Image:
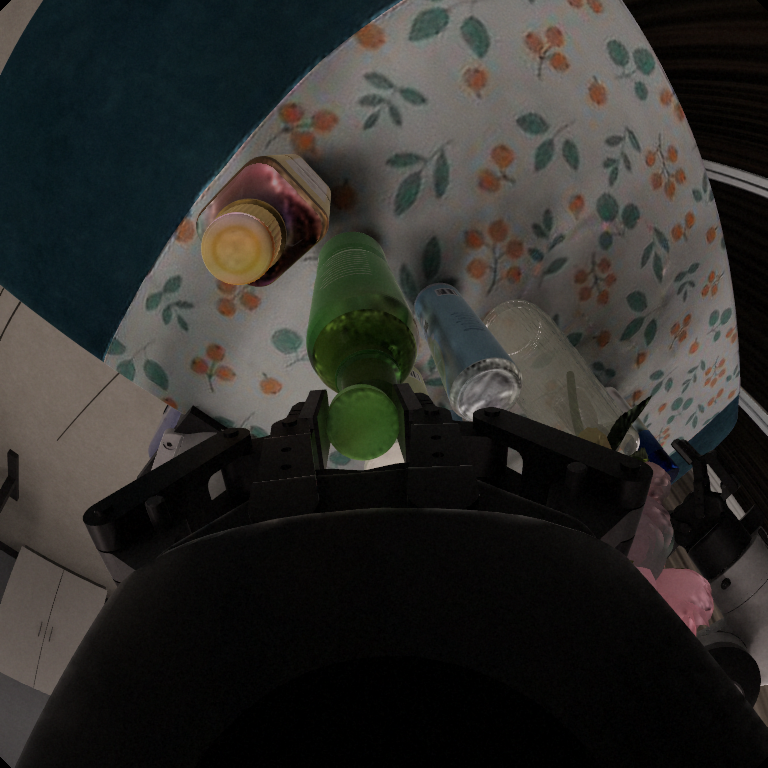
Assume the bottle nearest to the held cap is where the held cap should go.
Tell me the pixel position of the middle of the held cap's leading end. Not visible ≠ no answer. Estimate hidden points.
(361, 418)

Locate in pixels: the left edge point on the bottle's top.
(342, 406)

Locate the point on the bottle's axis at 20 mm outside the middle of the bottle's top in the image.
(376, 434)

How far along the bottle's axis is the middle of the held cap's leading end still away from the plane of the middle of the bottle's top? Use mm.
8.2 mm

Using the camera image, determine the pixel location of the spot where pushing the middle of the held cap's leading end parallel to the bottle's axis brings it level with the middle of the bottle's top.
(360, 405)

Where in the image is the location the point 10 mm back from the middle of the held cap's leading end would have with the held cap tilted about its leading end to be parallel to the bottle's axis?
(363, 434)

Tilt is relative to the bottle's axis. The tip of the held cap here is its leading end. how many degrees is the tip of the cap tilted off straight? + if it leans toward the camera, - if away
-33°

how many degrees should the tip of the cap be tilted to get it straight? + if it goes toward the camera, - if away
+33°

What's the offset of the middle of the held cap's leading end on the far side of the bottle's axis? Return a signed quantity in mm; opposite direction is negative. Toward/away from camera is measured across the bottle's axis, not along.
+0.8

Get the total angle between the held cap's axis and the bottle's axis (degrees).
33
